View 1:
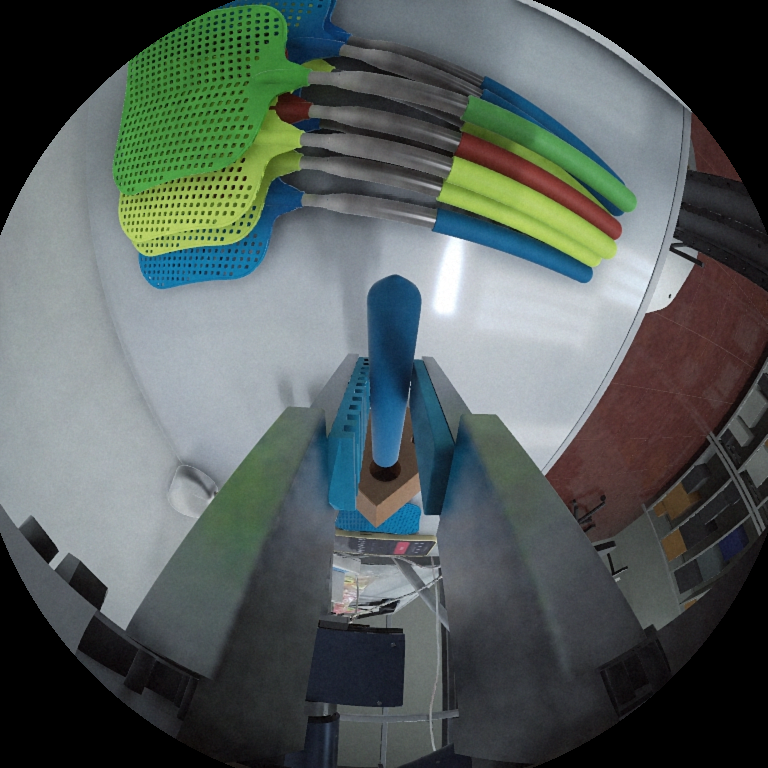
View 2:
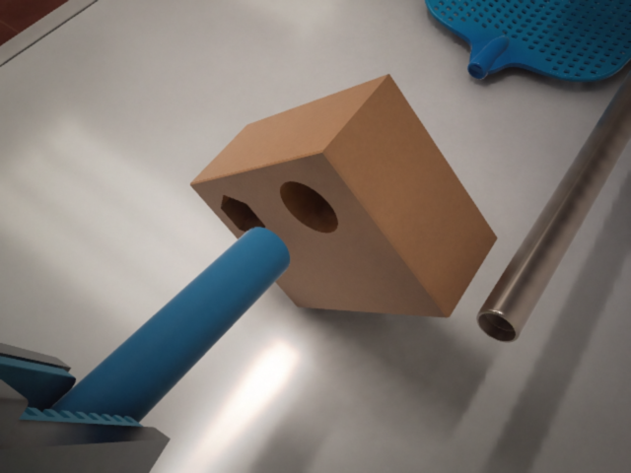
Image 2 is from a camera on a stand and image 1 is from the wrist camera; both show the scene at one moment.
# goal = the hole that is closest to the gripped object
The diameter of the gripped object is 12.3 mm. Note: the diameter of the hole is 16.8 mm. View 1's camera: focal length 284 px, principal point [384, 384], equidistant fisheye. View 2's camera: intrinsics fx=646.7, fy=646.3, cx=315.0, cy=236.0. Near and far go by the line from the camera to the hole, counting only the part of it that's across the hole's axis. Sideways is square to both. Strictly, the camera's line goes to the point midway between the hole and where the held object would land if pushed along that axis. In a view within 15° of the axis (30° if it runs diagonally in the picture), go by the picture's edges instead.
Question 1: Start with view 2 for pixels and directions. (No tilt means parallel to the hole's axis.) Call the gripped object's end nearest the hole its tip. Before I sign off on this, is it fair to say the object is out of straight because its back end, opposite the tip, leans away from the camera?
No

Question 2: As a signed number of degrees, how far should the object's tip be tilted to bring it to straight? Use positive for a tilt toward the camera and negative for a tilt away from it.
+14°

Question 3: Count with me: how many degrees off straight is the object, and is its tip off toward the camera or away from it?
14 degrees, away from the camera.

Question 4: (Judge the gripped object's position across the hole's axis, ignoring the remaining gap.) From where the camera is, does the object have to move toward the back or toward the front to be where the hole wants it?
back
